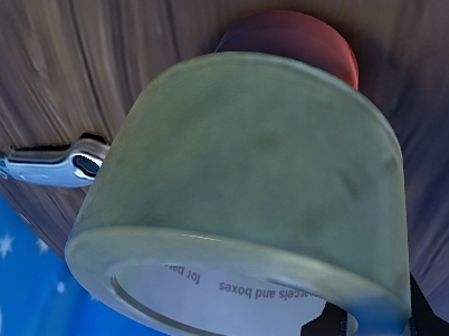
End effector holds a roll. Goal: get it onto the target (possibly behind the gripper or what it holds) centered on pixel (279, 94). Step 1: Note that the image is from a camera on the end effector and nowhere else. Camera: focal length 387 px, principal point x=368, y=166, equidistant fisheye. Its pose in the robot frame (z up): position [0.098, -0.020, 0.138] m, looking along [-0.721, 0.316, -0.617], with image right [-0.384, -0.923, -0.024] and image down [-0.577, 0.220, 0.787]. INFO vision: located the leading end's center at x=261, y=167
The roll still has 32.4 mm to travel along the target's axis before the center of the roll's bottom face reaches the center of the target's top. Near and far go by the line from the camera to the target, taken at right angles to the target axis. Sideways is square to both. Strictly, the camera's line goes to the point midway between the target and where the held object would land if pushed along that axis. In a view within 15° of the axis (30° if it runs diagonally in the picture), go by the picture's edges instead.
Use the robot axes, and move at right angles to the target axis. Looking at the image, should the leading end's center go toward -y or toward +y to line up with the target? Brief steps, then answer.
Move to the right ≈ -0.3 mm, along [-0.69, -0.73, 0.00]
Move away from the viewer ≈ -12.4 mm, along [-0.73, 0.69, 0.00]
y: -0.3 × -0.73 + -12.4 × 0.69 = -8.3 mm
=> -y
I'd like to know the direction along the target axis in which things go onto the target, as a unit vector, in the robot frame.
[0.00, 0.00, -1.00]
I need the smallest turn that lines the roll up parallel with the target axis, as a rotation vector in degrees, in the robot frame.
[-2, -1, 0]
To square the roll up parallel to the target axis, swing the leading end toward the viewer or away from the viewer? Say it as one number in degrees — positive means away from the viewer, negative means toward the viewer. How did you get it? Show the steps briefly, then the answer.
If it were straight, the roll would be seen about 54° from end-on
It's seen about 52° from end-on
Its tail end leans 54 - 52 = 2° toward the viewer, so its leading end points away from the viewer
=> -2
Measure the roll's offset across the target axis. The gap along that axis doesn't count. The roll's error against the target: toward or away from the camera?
Away
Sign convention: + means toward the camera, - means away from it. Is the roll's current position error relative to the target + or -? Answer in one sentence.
The error is -.
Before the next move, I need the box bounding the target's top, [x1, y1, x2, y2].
[207, 29, 356, 144]
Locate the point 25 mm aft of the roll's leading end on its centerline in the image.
x=249, y=219
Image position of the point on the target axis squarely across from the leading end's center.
x=264, y=149
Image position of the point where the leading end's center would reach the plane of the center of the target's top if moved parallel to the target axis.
x=275, y=112
